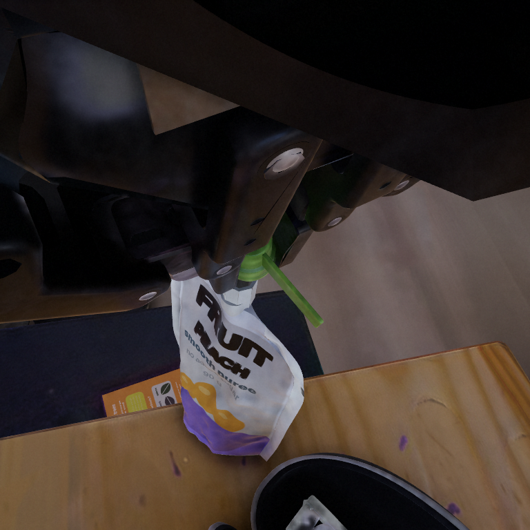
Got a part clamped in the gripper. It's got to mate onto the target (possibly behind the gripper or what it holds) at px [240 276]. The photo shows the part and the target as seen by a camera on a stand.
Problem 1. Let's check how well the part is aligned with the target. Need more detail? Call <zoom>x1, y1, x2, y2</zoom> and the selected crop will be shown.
<zoom>200, 220, 310, 330</zoom>
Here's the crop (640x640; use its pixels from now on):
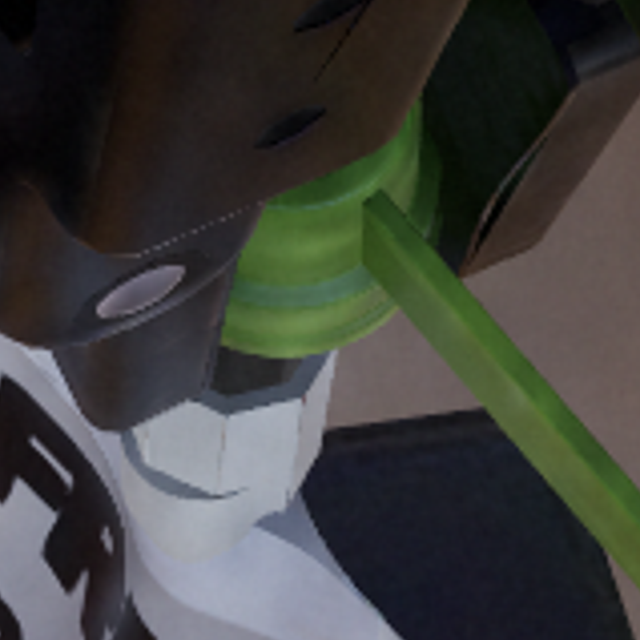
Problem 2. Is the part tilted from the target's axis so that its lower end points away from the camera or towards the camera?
away
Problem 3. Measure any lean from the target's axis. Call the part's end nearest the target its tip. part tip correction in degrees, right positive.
-2
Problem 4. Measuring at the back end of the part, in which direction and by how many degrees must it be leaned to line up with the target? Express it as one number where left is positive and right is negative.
-2°
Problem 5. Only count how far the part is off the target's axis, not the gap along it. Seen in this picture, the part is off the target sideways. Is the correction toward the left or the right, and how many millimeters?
Toward the left, 1.9 mm
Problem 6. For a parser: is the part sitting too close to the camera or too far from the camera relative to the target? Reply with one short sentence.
It is too far from the camera.
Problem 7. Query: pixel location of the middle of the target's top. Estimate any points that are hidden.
[234, 328]
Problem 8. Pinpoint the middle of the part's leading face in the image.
[283, 206]
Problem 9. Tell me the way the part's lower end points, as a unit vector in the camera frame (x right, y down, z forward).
[-0.04, 0.27, 0.96]
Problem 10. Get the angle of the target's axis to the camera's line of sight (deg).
37°
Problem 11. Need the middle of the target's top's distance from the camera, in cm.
15.6 cm
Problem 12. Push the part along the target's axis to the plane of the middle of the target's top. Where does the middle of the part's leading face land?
[269, 302]
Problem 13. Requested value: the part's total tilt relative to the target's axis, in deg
23°
